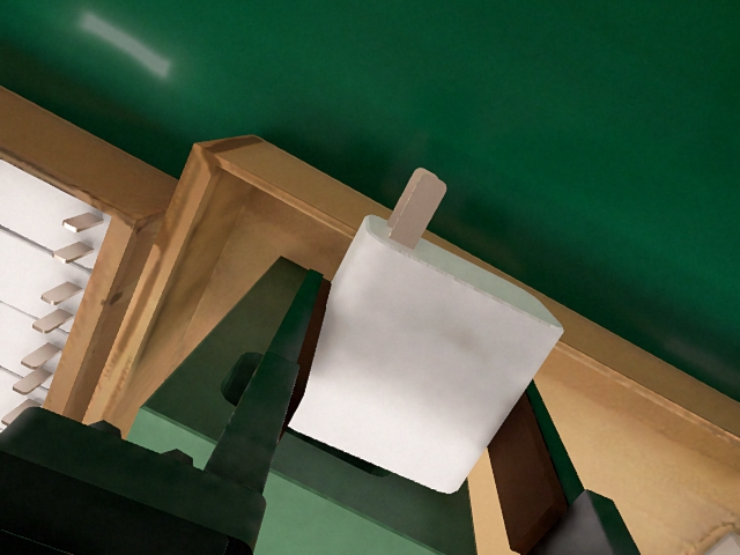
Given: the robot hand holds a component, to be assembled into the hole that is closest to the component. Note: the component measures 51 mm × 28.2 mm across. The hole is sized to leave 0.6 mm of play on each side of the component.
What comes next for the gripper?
Swing the component's rear end 3° toward the viewer, pivoting on its leading end. Twist it 5° clockwise, as seen from its rear end. Shift the component 15 mm to the left and 8 mm away from the viewer. Then guide it straight in.
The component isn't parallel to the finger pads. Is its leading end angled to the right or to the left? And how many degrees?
left, 1°
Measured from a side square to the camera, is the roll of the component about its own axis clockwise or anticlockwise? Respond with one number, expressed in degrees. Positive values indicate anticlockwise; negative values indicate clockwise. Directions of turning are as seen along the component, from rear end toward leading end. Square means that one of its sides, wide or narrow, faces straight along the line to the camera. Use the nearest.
17
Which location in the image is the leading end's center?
(367, 429)
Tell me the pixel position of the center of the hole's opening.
(314, 410)
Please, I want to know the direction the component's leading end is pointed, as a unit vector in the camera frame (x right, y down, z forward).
[-0.46, 0.85, 0.26]
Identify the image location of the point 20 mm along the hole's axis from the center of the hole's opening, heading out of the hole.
(345, 354)
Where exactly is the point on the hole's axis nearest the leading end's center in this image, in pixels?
(327, 386)
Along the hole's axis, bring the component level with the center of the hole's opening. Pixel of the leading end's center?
(352, 454)
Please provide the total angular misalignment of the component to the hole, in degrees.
3°
